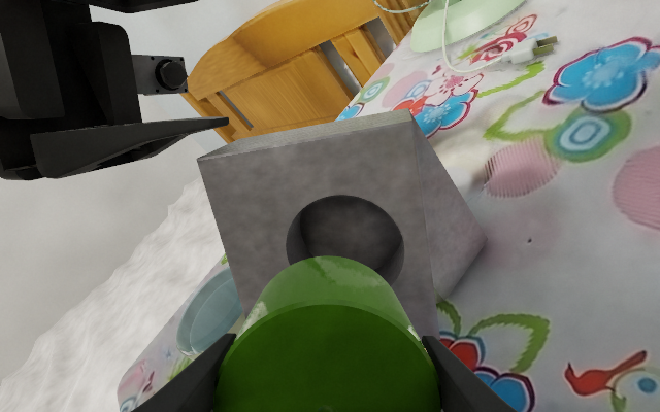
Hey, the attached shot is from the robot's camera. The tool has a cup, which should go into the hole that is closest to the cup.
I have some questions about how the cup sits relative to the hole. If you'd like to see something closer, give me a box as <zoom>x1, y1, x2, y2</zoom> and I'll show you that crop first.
<zoom>110, 32, 490, 412</zoom>
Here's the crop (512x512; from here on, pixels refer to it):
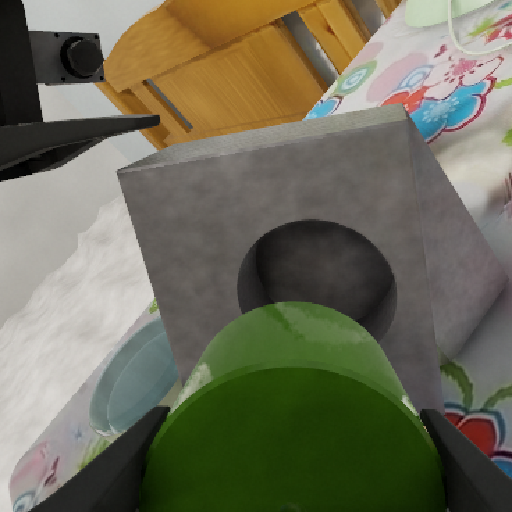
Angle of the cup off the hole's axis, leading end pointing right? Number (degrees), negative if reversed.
-5
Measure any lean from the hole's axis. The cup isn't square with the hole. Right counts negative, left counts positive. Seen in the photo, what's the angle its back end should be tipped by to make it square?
5°
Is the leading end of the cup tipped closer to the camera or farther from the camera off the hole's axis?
Farther
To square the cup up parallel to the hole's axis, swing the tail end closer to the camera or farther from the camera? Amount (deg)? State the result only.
Farther, 17 degrees
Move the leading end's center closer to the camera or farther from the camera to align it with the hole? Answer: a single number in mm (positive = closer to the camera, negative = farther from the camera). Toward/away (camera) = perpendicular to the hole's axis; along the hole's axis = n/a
7
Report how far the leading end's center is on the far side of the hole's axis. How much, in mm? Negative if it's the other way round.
7
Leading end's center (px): (293, 404)
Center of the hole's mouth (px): (315, 296)
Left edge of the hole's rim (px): (238, 275)
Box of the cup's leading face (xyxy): [189, 301, 397, 504]
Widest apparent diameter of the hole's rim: 161 px
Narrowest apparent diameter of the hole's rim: 143 px
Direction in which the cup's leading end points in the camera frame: [0.00, -0.07, 1.00]
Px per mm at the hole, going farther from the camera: 2.7
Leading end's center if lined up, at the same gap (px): (292, 379)
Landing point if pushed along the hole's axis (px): (316, 316)
